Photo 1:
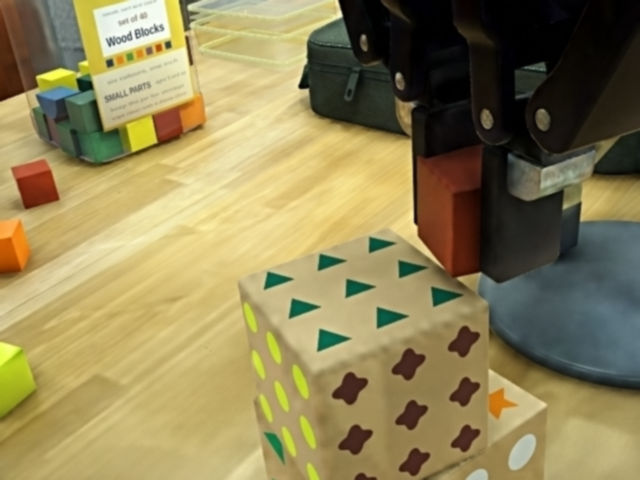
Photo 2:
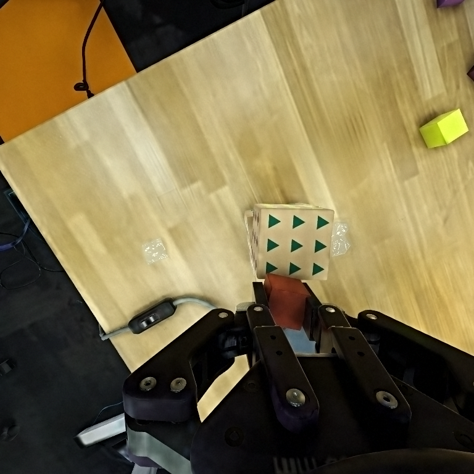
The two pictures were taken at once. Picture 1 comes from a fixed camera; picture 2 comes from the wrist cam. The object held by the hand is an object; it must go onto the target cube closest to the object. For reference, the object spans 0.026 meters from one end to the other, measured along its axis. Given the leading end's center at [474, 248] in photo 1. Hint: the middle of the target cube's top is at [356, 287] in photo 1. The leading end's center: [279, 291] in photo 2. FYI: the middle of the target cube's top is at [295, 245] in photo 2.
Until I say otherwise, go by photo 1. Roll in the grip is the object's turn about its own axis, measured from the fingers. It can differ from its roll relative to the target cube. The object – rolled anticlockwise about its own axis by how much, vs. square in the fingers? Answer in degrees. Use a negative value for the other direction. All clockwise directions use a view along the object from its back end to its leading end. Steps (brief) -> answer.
Across its leading end, its midline runs from [433, 256] to [514, 240]
Square in the fingers, that would run from [437, 261] to [509, 236]
So it's rolled about 12° clockwise
Answer: -12
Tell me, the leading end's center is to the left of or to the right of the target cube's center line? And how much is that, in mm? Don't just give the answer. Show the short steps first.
Leading end at [474, 248], target cube at [356, 287]
Gap along the axis ≈ 6.8 mm
Pushed straight on, it lands at [474, 269]
Its miss has a component of 119.0 px to the right
Scale that way ≈ 3.53 px/mm
Offset = 119.0 / 3.53 = 33.7 mm
Answer: Right, 33.7 mm
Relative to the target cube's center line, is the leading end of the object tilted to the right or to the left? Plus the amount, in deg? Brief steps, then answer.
Leading end at [474, 248]
20 mm back along its center line: [476, 184]
If it were straight, that would be at [474, 184]
The difference has a component of 2.5 px to the right
At about 3.76 px/mm, that's 2.5 / 3.76 = 0.7 mm
Its back end leans asin(0.7 / 20) = 2° that way, so its leading end points to the left
Answer: Left, 2°
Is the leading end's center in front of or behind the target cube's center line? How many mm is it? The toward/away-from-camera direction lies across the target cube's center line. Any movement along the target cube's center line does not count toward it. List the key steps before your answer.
Photo 1: leading end at [474, 248], target cube at [356, 287]
Photo 2: leading end at [279, 291], target cube at [295, 245]
Let g be the gap along the axis, d the offset away from photo 1's camera, and s the offset to the right in photo 1
s ≈ 33.7 mm
In photo 1 it looks 8.1 mm out along the axis: 0.84 g + 0.54 d - 0.05 s = 8.1
In photo 2 it looks 13.9 mm out along the axis: 0.34 g + 0.93 d + 0.14 s = 13.9
Solving: g = 6.9 mm, d = 7.3 mm
Answer: Behind, 7.3 mm
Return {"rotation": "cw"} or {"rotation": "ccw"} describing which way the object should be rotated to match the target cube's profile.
{"rotation": "ccw"}
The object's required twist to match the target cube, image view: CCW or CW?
CCW
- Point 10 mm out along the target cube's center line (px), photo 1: [353, 257]
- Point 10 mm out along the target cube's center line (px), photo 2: [299, 249]
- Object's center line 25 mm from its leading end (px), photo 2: [286, 309]
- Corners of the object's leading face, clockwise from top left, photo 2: [266, 272], [300, 279], [291, 309], [258, 303]
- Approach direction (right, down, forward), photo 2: [-0.02, -0.20, 0.98]
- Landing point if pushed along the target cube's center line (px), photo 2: [277, 287]
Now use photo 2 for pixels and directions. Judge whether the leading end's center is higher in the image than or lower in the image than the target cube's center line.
Lower
